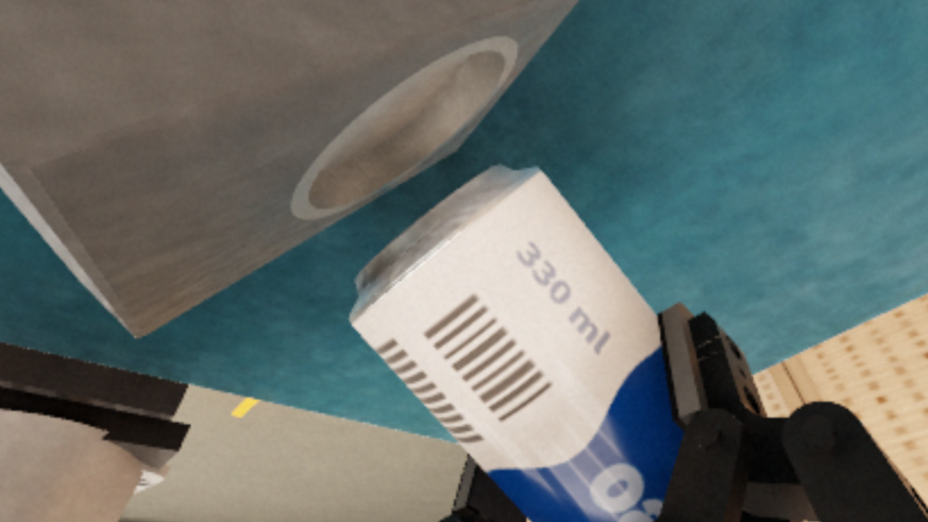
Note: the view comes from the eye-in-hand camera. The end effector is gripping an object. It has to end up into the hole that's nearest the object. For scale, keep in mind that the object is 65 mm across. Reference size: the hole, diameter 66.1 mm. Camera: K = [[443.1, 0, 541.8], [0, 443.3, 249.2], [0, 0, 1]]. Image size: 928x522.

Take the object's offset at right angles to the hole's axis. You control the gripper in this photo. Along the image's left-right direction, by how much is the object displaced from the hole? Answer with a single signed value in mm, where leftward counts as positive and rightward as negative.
+11.6 mm
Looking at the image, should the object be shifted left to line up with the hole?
No
